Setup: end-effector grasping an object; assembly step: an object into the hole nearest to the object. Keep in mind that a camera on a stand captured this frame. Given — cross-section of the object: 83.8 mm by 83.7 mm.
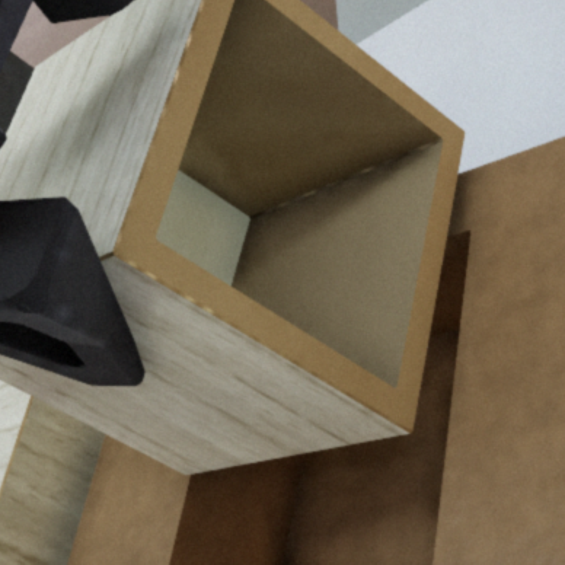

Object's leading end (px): (324, 306)
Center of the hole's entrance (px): (314, 417)
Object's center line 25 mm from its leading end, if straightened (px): (259, 260)
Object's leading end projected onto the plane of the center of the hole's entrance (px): (333, 313)

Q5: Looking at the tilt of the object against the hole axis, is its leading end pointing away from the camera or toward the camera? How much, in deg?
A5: 4 degrees toward

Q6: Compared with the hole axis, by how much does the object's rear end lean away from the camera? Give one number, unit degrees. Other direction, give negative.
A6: 4

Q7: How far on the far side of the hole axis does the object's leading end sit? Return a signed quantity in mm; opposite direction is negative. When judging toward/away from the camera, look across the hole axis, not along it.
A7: 17

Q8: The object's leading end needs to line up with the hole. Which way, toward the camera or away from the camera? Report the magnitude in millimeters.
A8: 17 mm toward

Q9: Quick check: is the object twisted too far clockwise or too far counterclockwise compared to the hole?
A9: clockwise

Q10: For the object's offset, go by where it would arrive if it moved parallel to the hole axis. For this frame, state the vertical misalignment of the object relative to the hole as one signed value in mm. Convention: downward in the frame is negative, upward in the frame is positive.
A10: +25 mm

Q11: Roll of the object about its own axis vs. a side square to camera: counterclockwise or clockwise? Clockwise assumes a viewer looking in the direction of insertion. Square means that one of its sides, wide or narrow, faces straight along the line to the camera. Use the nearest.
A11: Counterclockwise

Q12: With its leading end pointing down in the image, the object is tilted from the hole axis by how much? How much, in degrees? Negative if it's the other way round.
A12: -2
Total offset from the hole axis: 30 mm
